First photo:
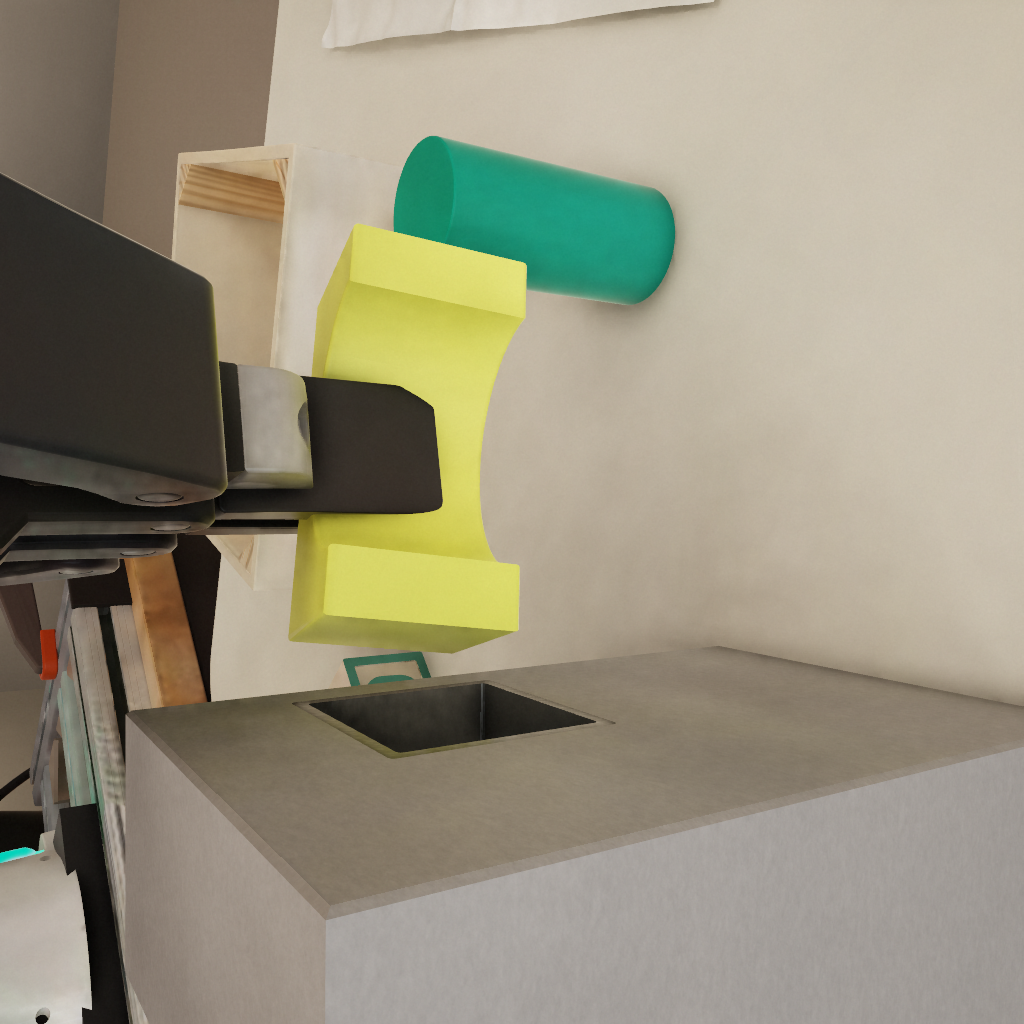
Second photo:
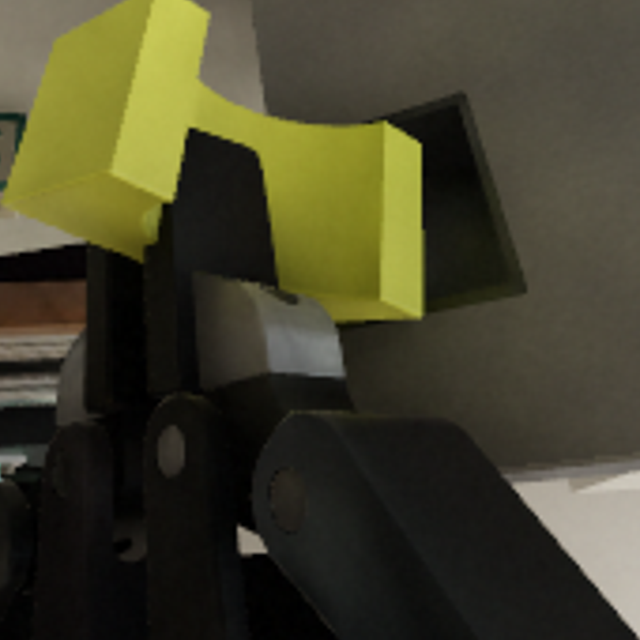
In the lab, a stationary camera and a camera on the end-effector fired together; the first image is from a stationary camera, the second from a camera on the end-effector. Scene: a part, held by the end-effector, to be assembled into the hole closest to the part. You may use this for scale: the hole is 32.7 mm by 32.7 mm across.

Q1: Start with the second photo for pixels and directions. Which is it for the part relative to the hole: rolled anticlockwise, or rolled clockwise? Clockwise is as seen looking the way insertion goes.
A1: Clockwise
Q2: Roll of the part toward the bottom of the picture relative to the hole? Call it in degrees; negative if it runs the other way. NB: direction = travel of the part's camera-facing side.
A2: 10.8
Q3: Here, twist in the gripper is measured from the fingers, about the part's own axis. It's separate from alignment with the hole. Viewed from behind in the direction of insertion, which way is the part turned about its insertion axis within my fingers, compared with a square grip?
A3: Clockwise
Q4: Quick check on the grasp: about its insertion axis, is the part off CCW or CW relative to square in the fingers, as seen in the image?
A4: CW
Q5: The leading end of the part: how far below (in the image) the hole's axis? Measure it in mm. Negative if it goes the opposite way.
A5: 8
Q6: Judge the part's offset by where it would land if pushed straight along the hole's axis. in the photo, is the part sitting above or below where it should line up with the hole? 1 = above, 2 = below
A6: 2
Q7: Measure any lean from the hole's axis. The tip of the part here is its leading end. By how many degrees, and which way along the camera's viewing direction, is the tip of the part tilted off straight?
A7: 17.2° toward the camera
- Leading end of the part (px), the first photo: (397, 636)
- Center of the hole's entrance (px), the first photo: (448, 712)
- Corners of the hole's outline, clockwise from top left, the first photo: (307, 703), (484, 683), (598, 722), (398, 753)
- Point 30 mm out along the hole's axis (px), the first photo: (449, 516)
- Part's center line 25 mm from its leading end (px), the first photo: (406, 482)
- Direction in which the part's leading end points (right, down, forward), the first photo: [-0.02, 0.96, -0.27]
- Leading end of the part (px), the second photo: (354, 234)
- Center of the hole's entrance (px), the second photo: (399, 208)
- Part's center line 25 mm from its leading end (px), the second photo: (253, 182)
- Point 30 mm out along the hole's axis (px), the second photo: (327, 162)
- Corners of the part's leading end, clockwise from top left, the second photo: (302, 169), (421, 142), (422, 319), (288, 325)
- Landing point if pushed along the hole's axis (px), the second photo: (380, 248)
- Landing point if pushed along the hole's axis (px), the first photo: (396, 710)
